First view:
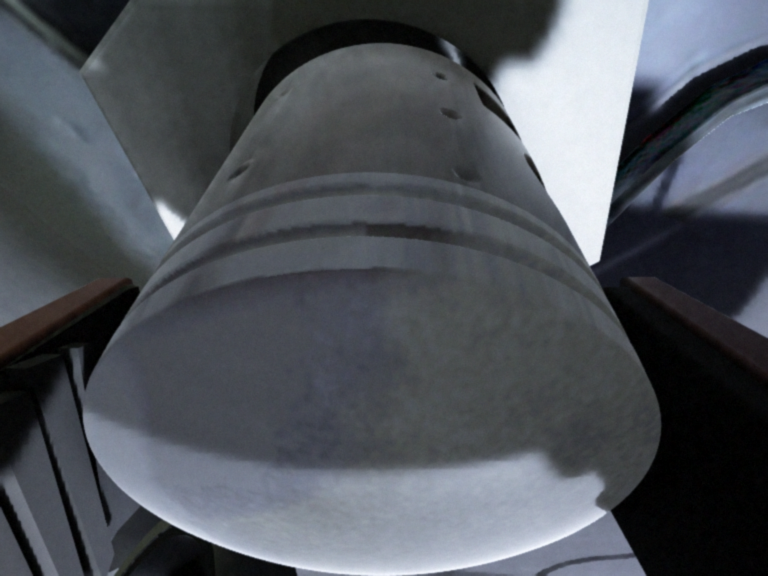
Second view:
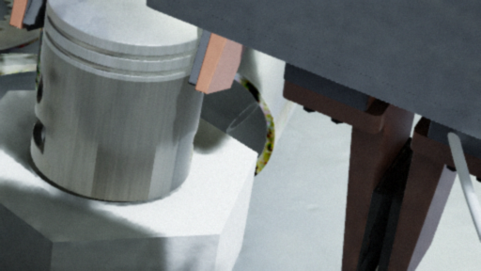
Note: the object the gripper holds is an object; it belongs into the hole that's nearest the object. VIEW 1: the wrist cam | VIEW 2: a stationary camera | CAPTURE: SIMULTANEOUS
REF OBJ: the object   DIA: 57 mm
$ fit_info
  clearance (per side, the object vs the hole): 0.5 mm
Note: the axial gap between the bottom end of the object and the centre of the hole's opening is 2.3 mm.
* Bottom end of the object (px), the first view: (382, 195)
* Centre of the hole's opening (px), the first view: (371, 179)
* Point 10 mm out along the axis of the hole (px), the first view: (368, 204)
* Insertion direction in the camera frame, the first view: [0.04, -0.66, 0.75]
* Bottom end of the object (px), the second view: (111, 156)
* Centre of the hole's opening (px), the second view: (107, 156)
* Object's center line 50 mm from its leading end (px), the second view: (129, 31)
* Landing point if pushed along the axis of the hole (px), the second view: (110, 161)
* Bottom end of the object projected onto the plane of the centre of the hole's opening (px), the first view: (382, 190)

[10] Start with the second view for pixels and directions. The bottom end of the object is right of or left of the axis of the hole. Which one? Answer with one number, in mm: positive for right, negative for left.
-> 1

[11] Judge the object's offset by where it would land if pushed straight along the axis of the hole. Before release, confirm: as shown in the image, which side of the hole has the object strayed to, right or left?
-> Right

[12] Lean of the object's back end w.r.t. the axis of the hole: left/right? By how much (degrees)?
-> Right, 1°

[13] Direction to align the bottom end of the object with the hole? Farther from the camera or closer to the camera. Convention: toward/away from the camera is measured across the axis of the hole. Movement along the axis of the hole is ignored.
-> Farther

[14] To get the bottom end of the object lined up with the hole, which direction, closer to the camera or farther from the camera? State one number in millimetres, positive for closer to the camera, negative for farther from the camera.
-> -3
